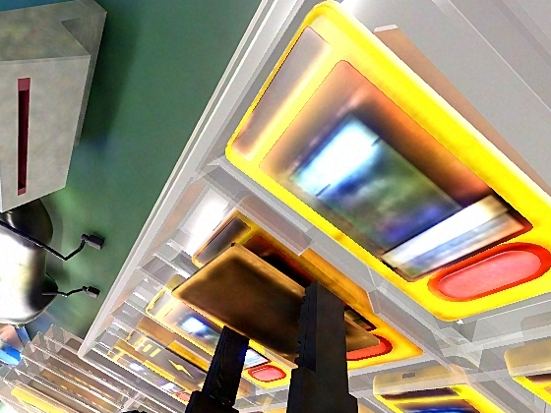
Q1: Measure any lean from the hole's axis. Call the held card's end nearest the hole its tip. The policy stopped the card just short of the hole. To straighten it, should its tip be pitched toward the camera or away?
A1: Its tip should be pitched away from the camera.
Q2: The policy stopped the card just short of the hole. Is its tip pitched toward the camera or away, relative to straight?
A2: Its tip is pitched toward the camera.
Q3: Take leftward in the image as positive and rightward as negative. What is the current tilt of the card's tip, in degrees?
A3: 16°
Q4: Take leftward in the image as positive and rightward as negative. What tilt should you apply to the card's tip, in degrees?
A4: -16°
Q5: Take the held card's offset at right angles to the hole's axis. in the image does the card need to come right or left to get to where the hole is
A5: left
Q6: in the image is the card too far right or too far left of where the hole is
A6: too far right
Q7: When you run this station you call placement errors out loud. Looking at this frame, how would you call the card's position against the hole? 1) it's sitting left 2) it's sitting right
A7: 2
